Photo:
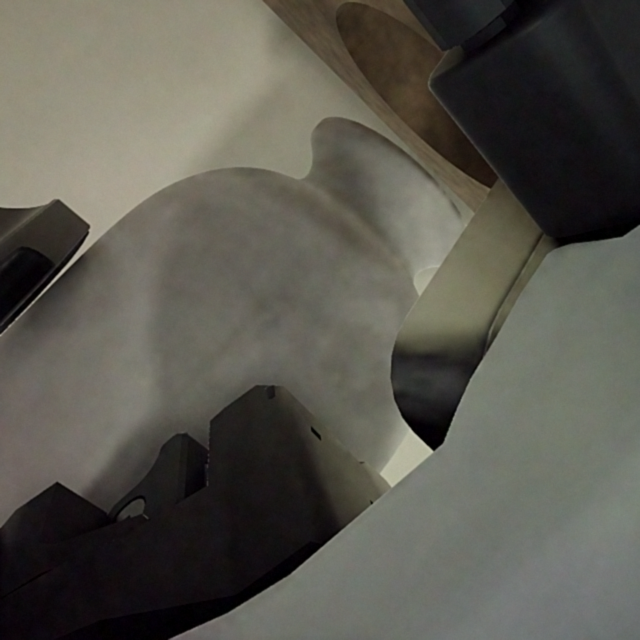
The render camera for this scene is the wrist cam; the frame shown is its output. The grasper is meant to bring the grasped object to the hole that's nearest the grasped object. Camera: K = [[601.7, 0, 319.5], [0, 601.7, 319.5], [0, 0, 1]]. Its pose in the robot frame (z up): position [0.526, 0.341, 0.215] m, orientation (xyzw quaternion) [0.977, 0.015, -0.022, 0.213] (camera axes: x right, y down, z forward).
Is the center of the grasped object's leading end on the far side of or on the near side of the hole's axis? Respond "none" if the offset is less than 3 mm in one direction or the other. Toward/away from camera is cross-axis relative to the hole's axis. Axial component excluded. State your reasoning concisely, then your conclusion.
Leading end at (390, 193), hole at (433, 108)
Gap along the axis ≈ 20.7 mm
Pushed straight in, it lands at (451, 125)
Its miss has a component of 0.1 px to the near side
Scale that way ≈ 1.24 px/mm
Offset = 0.1 / 1.24 = 0.1 mm
Final answer: none

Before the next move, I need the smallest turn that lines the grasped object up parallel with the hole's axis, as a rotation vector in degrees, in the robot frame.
[10, -8, 2]

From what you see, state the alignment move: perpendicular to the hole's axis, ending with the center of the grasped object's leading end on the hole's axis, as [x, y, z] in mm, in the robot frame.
[-4.4, 3.5, -1.1]

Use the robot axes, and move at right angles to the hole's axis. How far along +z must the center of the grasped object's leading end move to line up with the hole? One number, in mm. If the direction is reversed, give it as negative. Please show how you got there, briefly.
Move right ≈ -5.7 mm, along [0.77, -0.62, 0.17]
Move to the far side ≈ 0.1 mm, along [-0.03, -0.30, -0.95]
z: -5.7 × 0.17 + 0.1 × -0.95 = -1.1 mm
Final answer: -1.1

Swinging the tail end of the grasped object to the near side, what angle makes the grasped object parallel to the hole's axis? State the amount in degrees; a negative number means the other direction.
-13
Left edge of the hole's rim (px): (335, 16)
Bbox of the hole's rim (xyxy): [335, 2, 537, 198]
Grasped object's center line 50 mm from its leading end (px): (248, 354)
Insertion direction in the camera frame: [0.67, -0.74, -0.10]
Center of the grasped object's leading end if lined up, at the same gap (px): (372, 177)
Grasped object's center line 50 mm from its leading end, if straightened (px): (250, 350)
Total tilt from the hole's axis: 13°
